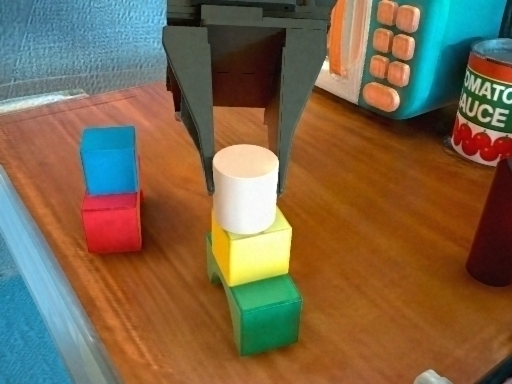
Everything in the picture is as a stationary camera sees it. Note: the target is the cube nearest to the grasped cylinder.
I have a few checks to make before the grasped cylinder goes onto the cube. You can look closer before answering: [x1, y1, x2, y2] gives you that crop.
[180, 140, 320, 280]
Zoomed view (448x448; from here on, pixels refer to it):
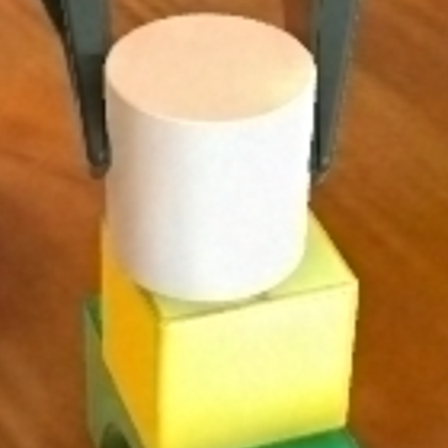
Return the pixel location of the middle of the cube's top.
(228, 245)
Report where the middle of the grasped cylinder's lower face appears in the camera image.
(206, 241)
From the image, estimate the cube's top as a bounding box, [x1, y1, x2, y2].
[97, 173, 366, 326]
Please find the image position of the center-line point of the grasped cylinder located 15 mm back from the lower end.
(208, 155)
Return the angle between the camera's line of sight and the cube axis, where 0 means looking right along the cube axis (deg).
54
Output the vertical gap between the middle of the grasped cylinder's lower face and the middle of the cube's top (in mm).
1
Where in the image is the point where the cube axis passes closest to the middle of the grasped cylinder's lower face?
(228, 239)
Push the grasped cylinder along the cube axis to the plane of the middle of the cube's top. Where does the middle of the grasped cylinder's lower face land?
(206, 247)
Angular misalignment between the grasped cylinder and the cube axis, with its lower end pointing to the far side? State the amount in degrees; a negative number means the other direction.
1
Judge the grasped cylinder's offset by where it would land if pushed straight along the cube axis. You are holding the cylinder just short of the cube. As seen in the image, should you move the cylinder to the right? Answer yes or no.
Yes
